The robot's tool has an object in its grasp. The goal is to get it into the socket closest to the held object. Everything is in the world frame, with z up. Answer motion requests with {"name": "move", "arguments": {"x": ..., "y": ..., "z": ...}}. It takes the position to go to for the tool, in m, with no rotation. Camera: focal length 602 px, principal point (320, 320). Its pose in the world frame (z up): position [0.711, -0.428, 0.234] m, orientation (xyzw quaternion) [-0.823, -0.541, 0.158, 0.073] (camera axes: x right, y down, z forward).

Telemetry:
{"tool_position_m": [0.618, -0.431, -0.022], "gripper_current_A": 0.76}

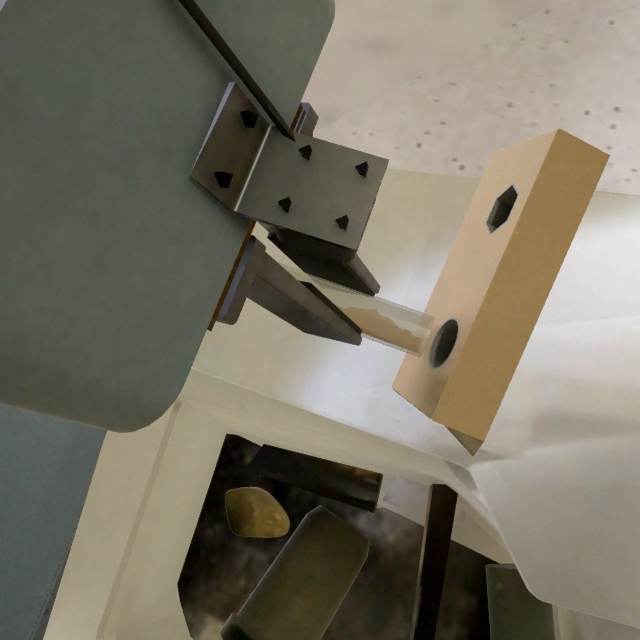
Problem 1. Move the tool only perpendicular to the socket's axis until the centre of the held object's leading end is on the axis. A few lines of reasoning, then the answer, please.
Now at [0.618, -0.431, -0.022]
Move by [0.005, 0.002, 0.009]
x: 0.618 + 0.005 = 0.623
y: -0.431 + 0.002 = -0.429
z: -0.022 + 0.009 = -0.013
=> {"name": "move", "arguments": {"x": 0.623, "y": -0.429, "z": -0.013}}
